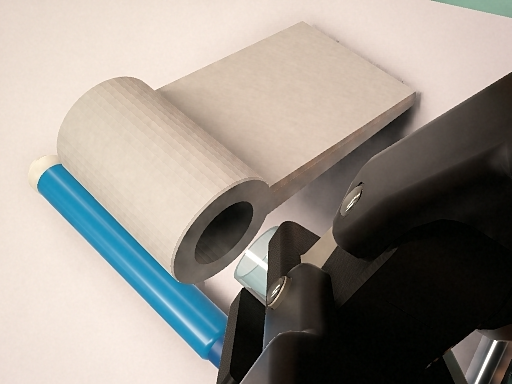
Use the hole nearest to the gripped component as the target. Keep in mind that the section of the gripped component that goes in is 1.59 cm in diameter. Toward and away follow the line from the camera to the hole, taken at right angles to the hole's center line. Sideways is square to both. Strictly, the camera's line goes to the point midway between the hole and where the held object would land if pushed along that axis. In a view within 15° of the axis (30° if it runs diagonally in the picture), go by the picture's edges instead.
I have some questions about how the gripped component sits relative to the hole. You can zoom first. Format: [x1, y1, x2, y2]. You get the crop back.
[190, 170, 330, 310]
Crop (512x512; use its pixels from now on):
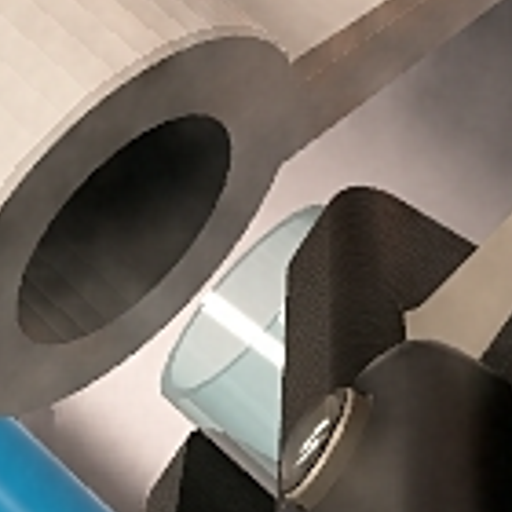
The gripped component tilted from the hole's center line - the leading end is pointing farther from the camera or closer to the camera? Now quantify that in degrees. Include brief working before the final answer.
If it were straight, the gripped component would be seen about 68° from end-on
It's seen about 74° from end-on
Its tail end leans 74 - 68 = 6° farther from the camera, so its leading end points closer to the camera
Answer: closer, 6 degrees
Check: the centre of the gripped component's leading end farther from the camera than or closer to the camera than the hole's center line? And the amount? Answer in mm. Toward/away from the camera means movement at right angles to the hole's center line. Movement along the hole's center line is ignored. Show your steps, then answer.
Leading end at (247, 303), hole at (127, 231)
Gap along the axis ≈ 4.2 mm
Pushed straight in, it lands at (201, 261)
Its miss has a component of 75.1 px farther from the camera
Scale that way ≈ 6.85 px/mm
Offset = 75.1 / 6.85 = 11.0 mm
Answer: farther, 11.0 mm
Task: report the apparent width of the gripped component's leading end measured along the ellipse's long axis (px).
251 px
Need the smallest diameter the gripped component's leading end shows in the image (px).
70 px
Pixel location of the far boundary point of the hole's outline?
(171, 270)
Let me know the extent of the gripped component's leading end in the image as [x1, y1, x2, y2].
[160, 203, 331, 400]
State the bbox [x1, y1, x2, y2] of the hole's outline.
[16, 114, 231, 343]
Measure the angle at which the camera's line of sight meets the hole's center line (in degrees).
64 degrees
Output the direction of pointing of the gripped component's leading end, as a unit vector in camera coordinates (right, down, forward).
[-0.73, -0.59, 0.34]
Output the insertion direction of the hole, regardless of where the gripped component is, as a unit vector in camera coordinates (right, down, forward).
[-0.69, -0.58, 0.44]
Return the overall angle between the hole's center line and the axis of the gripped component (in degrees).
6 degrees
